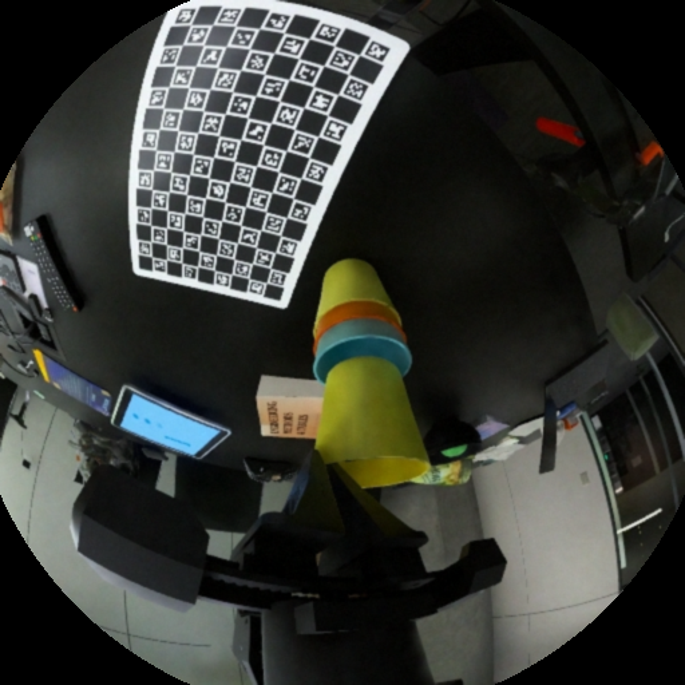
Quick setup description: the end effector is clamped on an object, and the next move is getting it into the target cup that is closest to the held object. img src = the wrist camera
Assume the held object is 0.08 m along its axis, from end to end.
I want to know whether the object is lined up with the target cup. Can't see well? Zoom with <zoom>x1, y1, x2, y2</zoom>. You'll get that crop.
<zoom>240, 300, 480, 540</zoom>
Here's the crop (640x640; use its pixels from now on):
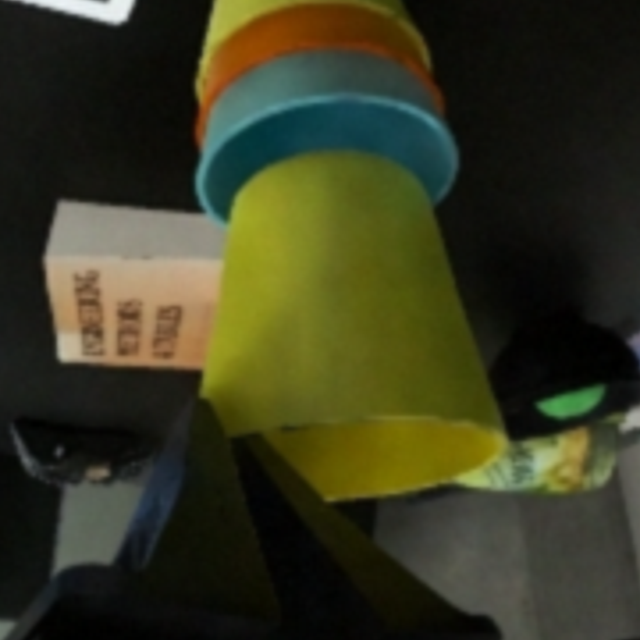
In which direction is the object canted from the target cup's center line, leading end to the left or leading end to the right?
Right
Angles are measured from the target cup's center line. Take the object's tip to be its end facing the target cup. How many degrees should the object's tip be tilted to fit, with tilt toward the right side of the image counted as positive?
-2°
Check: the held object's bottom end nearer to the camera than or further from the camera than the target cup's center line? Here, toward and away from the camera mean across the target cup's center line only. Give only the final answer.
Further
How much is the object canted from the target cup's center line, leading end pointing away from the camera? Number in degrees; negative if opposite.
3
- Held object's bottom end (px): x=329, y=206
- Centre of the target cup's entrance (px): x=328, y=184
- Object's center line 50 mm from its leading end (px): x=341, y=359
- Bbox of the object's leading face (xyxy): [238, 146, 421, 255]
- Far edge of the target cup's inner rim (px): x=336, y=245
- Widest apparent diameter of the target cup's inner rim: 247 px
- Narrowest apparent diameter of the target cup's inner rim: 141 px
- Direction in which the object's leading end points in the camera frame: [-0.01, -0.72, 0.69]
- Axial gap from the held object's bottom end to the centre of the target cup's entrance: 3.2 mm
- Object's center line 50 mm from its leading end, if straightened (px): x=349, y=362
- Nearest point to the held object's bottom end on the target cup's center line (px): x=329, y=193
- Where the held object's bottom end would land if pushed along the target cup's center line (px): x=328, y=198
